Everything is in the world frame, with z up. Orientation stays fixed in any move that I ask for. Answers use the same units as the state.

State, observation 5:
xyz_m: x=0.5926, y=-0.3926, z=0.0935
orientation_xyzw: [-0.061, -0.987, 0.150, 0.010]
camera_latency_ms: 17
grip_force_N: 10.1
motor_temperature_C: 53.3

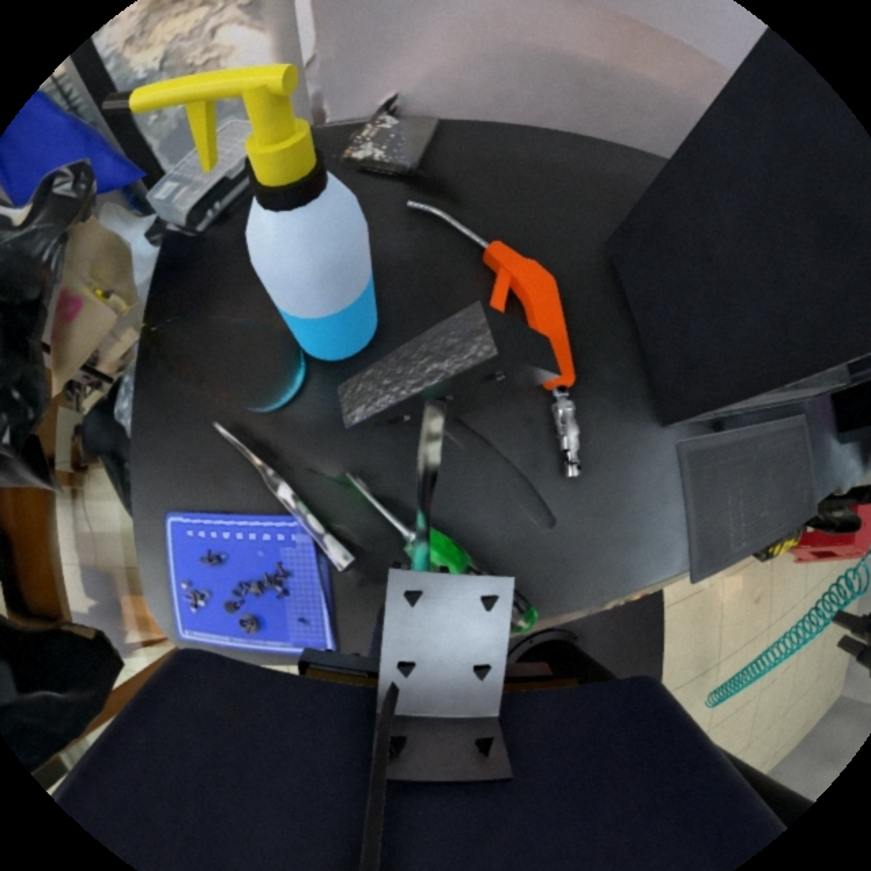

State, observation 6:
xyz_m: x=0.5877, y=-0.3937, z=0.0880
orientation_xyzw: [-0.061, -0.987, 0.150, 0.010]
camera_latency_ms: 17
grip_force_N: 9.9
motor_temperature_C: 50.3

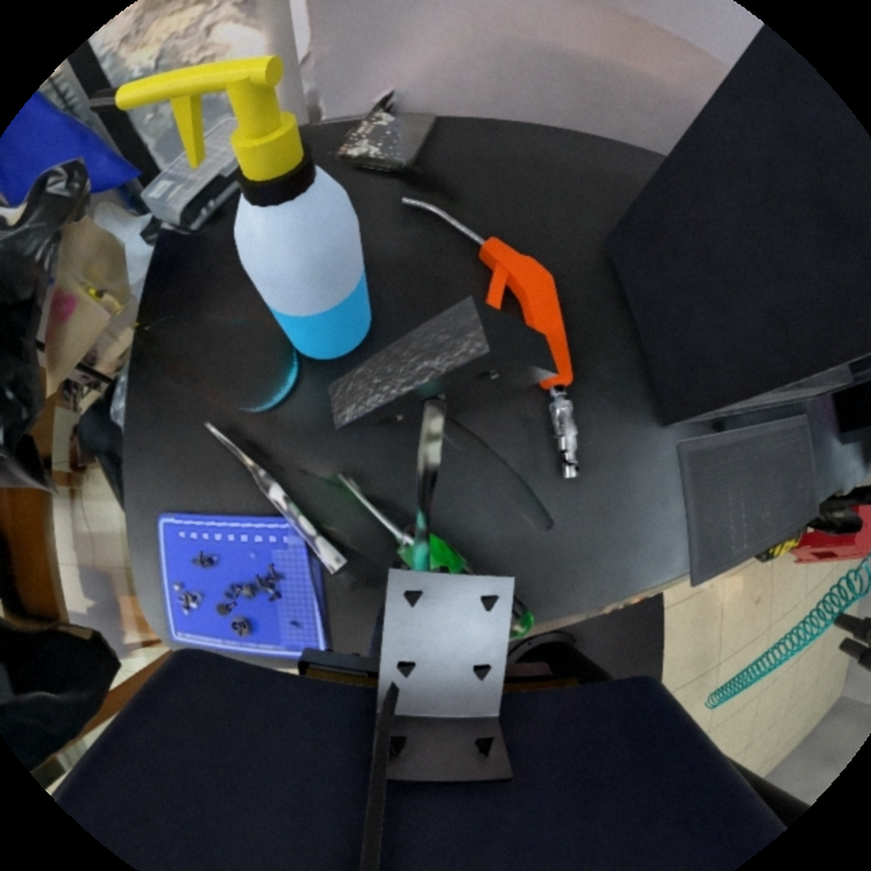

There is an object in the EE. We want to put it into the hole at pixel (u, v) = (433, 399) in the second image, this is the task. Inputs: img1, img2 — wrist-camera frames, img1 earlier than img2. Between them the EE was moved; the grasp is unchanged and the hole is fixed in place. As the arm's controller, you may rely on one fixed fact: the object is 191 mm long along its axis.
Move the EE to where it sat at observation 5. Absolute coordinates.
x=0.5926, y=-0.3926, z=0.0935

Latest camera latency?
17 ms
